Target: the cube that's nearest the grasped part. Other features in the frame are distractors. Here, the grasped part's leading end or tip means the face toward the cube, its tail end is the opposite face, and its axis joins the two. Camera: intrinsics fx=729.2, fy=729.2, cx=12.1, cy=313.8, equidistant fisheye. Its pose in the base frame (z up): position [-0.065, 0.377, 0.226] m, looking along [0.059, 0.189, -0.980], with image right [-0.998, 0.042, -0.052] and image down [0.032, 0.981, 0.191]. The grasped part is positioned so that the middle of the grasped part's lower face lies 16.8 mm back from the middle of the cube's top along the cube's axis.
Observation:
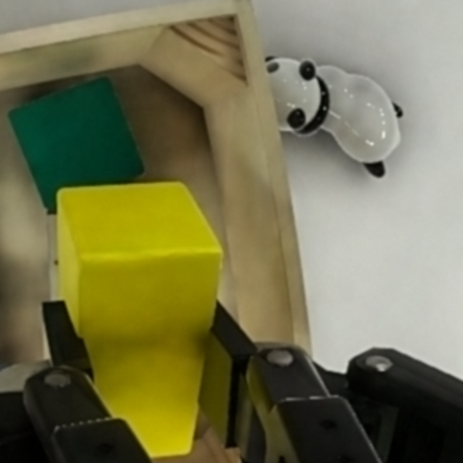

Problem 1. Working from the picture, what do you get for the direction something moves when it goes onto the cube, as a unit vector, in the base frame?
[0.00, 0.00, -1.00]
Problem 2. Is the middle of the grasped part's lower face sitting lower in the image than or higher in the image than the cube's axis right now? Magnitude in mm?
3.5 mm lower
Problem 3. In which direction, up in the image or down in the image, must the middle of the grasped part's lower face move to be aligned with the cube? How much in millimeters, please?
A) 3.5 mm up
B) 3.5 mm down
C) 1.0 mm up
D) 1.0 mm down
A
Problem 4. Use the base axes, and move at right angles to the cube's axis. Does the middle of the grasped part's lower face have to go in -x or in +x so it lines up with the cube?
+x
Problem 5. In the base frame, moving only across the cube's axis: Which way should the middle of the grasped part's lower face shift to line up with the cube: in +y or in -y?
-y
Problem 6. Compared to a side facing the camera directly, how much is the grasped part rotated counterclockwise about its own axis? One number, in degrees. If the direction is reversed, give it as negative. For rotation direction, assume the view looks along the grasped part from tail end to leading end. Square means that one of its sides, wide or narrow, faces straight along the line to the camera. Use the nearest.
-15
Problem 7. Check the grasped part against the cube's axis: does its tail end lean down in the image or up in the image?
down
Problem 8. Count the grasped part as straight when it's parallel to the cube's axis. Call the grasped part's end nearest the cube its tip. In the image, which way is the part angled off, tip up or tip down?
Tip up
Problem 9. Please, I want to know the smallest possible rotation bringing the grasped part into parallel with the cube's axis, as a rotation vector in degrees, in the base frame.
[27, 5, 0]
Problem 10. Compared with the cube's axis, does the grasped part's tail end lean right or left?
right
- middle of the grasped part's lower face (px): (117, 291)
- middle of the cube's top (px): (105, 268)
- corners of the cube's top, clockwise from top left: (45, 212), (161, 209), (163, 323), (49, 326)
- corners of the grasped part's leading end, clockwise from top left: (56, 187), (184, 180), (164, 375), (59, 384)
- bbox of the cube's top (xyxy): [45, 209, 163, 326]
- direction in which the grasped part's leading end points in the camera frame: [-0.06, -0.62, 0.78]
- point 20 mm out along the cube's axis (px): (111, 279)
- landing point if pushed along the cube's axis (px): (111, 281)
